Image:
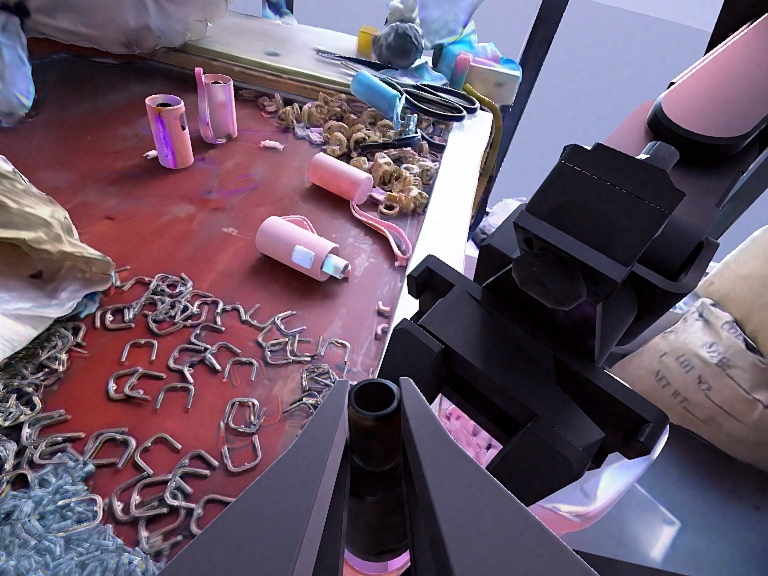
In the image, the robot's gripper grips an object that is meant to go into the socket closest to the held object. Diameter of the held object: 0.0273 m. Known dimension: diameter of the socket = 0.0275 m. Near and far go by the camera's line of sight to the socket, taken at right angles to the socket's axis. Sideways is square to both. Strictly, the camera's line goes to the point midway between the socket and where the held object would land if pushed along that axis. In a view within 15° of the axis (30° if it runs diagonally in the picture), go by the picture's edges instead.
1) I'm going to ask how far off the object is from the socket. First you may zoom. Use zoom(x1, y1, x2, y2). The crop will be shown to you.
zoom(290, 326, 540, 576)
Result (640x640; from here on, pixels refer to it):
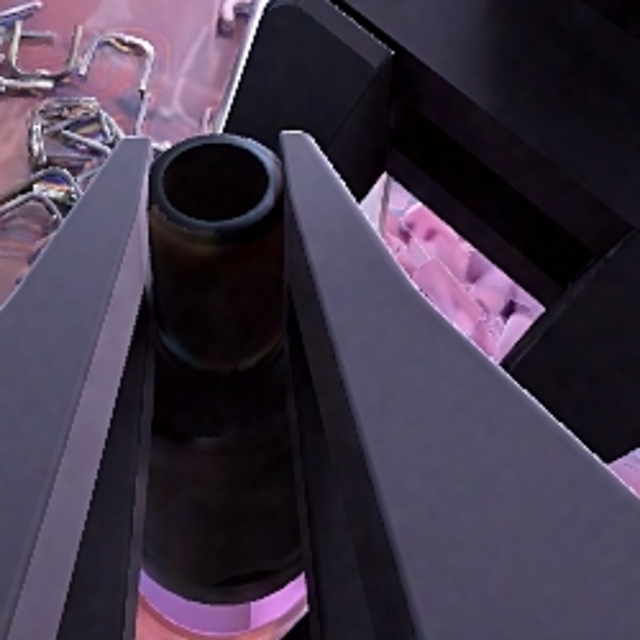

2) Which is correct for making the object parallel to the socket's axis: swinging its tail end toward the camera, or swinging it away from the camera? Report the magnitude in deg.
toward, 8 degrees

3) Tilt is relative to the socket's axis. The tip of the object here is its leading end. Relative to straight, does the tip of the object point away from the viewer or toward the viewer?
toward
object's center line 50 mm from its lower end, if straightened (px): (311, 316)

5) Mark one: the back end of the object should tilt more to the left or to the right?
right
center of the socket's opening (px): (222, 501)
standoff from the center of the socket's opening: 5.1 mm
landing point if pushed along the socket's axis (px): (219, 500)
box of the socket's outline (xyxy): [113, 388, 329, 631]
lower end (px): (225, 488)
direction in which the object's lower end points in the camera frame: [0.01, 0.86, 0.51]
